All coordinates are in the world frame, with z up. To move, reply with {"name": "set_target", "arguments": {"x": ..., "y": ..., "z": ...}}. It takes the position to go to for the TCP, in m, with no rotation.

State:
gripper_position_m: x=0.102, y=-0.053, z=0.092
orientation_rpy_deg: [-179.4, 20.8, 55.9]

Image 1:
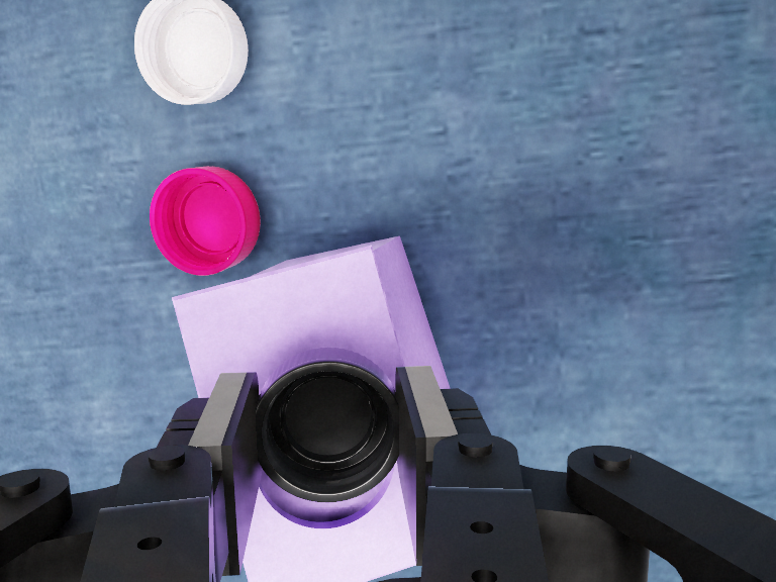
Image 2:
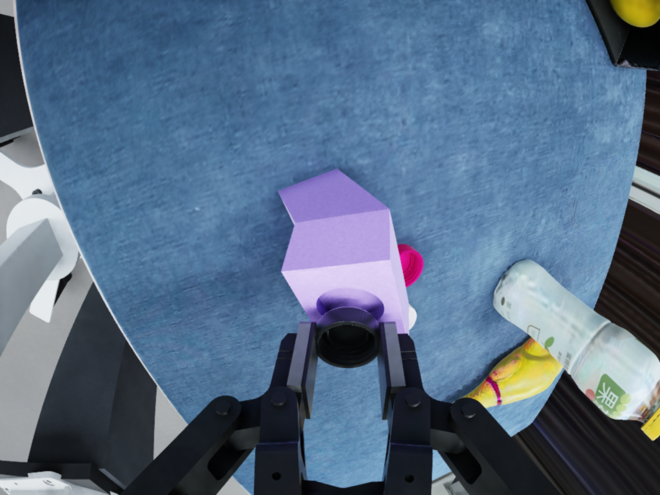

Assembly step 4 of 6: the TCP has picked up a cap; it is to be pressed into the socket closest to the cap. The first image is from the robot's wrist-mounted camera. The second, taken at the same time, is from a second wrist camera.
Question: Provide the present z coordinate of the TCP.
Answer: 0.092
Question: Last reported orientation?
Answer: [-179.4, 20.8, 55.9]
